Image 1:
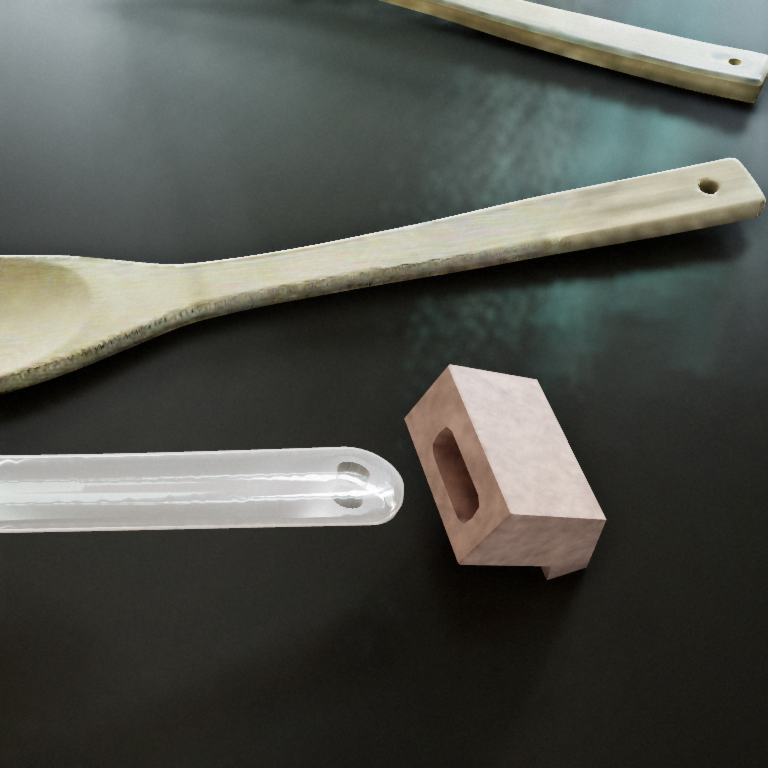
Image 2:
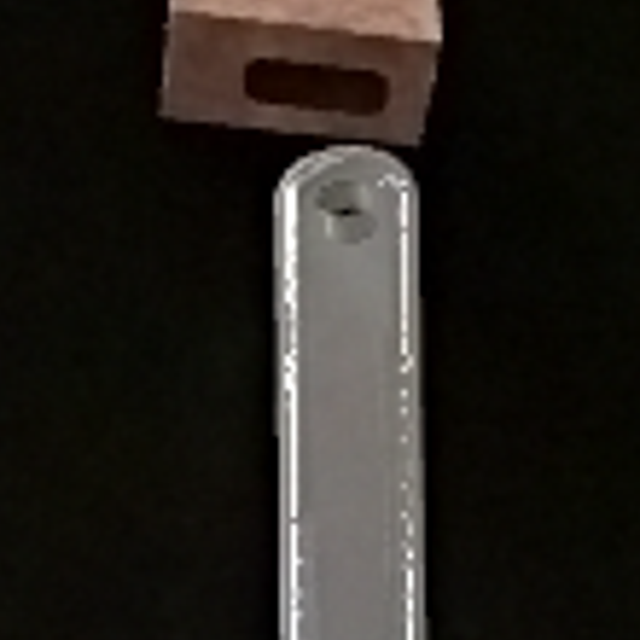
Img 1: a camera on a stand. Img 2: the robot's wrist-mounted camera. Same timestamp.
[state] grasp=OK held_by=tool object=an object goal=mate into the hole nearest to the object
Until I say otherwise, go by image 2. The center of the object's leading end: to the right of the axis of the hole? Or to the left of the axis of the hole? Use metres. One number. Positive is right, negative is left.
0.0042
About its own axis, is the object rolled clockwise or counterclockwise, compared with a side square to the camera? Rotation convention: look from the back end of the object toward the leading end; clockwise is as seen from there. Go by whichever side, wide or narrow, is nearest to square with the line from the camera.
Counterclockwise
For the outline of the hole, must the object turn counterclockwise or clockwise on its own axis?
Clockwise
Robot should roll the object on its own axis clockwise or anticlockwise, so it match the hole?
clockwise
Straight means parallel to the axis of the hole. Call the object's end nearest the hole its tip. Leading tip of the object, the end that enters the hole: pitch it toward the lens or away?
Away
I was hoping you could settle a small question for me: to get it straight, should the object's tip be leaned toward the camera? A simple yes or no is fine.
No
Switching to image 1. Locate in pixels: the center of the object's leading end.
(398, 483)
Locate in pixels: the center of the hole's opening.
(454, 474)
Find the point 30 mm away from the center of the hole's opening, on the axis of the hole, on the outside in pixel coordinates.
(347, 464)
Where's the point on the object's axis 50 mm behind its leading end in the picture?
(176, 492)
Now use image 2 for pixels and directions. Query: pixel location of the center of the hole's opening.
(317, 87)
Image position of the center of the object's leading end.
(345, 154)
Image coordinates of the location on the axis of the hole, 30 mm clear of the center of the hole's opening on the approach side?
(319, 202)
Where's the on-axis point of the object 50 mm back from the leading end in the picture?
(352, 416)
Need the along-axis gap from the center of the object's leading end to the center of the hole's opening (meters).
0.0180 m
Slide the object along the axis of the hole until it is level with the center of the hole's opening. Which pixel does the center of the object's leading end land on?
(343, 88)
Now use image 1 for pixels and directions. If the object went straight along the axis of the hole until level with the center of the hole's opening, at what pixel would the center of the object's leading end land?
(461, 487)
